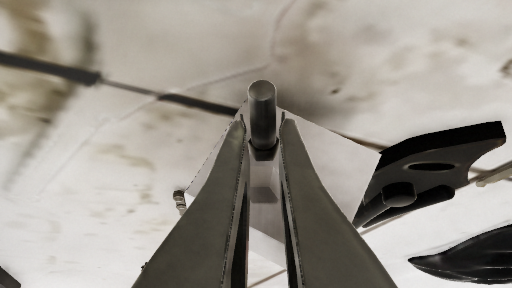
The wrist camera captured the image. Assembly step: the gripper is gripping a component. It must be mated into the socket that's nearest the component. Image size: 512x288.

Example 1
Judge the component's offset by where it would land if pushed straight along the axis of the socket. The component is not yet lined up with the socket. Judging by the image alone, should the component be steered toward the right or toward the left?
Toward the right

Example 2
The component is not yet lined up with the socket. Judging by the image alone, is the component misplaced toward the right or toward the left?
Toward the left

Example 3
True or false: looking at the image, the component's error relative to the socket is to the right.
False

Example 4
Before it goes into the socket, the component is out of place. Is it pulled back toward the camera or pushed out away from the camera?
Pushed out

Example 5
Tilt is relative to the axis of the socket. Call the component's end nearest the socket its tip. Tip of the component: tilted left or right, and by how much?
Right by 6°

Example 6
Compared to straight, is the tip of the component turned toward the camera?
Yes
